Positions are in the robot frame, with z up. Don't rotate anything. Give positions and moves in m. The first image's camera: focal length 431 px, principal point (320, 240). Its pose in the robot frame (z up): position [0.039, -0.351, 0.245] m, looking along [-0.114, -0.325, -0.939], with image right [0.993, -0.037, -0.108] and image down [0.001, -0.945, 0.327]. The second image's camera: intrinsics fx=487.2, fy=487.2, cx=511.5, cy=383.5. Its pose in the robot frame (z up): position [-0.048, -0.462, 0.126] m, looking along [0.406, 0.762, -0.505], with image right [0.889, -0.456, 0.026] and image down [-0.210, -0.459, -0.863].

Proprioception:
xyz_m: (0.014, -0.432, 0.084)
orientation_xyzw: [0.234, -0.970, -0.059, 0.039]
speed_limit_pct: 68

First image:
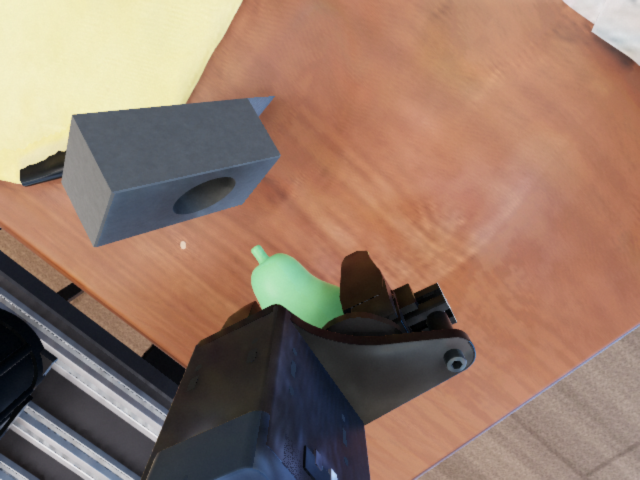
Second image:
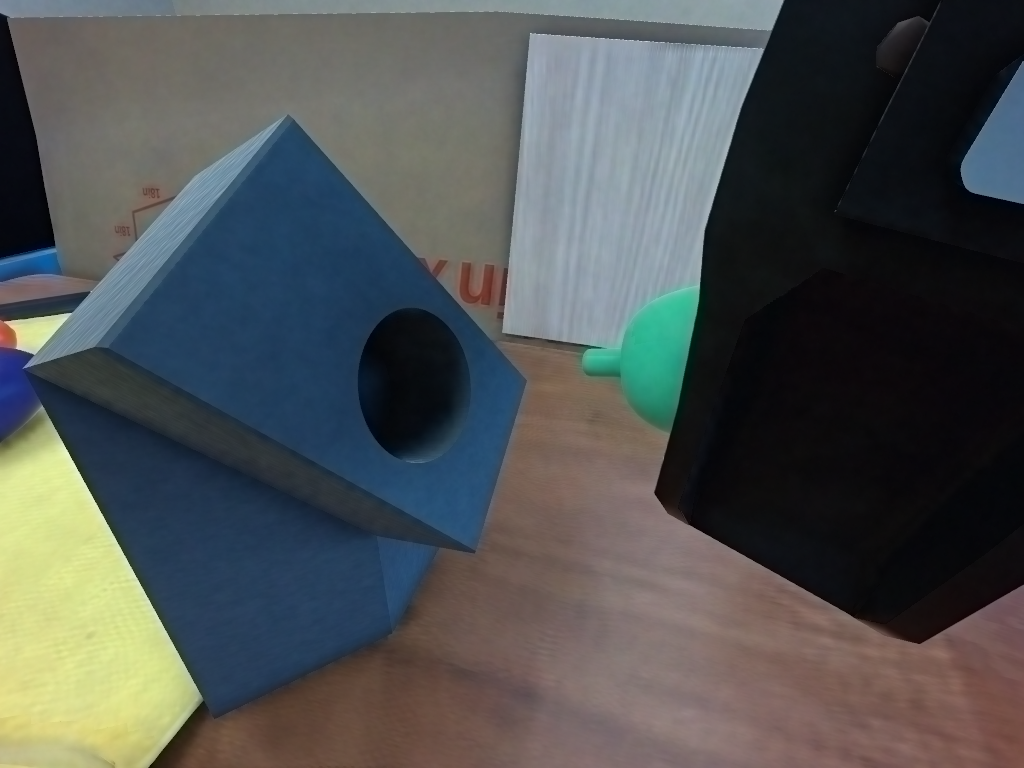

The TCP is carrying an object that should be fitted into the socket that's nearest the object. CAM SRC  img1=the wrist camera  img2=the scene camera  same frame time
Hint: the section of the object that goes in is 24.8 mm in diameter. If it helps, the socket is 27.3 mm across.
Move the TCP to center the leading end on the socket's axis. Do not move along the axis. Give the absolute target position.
(0.007, -0.436, 0.085)

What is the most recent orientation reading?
[0.234, -0.970, -0.059, 0.039]
